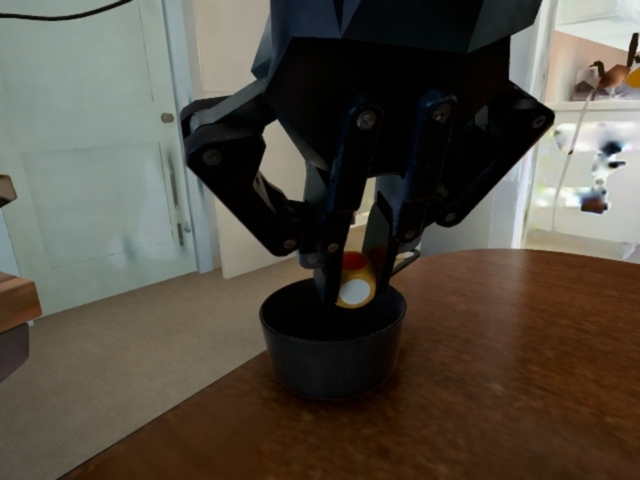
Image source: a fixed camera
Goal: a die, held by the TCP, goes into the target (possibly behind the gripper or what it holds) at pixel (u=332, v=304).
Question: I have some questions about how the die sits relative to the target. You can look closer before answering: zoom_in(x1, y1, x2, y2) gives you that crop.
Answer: zoom_in(220, 140, 560, 480)
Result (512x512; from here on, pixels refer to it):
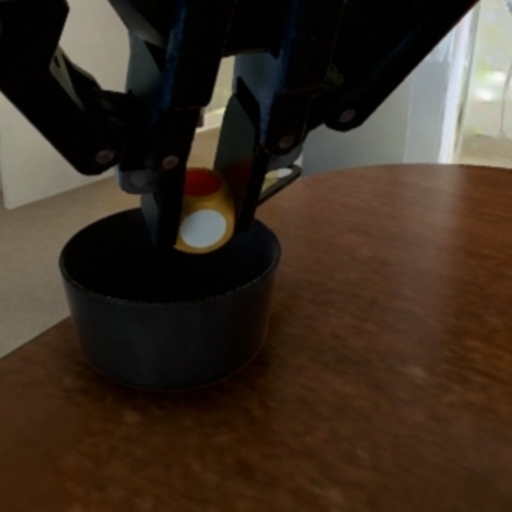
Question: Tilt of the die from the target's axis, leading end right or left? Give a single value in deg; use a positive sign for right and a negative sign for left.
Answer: -2
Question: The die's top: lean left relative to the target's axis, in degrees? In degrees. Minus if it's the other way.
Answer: -2
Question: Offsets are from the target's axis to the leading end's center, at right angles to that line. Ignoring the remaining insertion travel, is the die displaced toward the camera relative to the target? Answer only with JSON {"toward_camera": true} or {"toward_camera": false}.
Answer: {"toward_camera": true}
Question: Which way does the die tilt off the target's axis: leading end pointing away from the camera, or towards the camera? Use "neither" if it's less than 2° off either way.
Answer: away
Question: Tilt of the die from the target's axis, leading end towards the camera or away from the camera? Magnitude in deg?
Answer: 14° away
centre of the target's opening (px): [169, 247]
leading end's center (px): [195, 234]
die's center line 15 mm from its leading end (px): [196, 199]
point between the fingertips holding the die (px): [194, 218]
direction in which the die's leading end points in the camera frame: [0.01, 0.85, 0.52]
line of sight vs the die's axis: 51°
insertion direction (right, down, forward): [0.03, 0.95, 0.30]
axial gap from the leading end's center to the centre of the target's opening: 14.2 mm
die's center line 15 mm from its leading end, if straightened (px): [194, 193]
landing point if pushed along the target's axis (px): [195, 271]
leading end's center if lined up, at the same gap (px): [168, 213]
